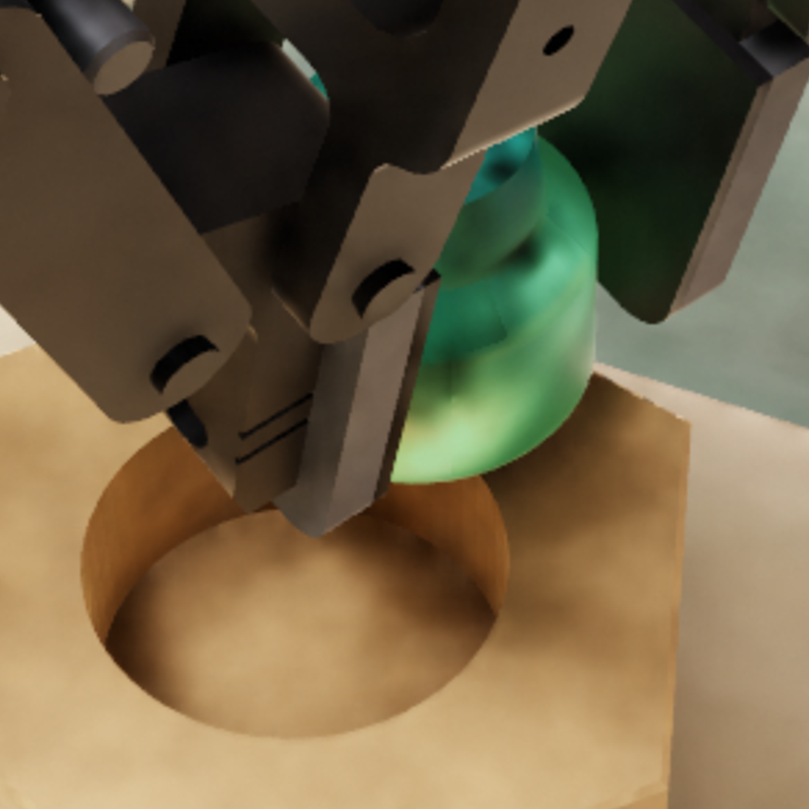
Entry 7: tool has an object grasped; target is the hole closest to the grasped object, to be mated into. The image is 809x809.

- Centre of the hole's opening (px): (292, 557)
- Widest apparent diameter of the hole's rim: 427 px
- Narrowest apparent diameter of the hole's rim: 344 px
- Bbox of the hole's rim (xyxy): [82, 392, 508, 738]
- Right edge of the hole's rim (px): (508, 548)
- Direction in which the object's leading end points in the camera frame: [0.10, 0.68, 0.72]
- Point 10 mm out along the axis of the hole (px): (287, 484)
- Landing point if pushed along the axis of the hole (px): (414, 368)

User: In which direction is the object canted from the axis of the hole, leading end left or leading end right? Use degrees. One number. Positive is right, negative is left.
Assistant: -1

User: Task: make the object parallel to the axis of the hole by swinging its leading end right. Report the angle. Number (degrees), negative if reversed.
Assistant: 1

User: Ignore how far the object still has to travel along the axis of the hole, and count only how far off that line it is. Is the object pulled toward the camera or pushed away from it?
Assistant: pushed

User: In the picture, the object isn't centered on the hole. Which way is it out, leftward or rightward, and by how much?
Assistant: Rightward, 11.4 mm

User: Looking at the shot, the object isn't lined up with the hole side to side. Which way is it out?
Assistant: Right
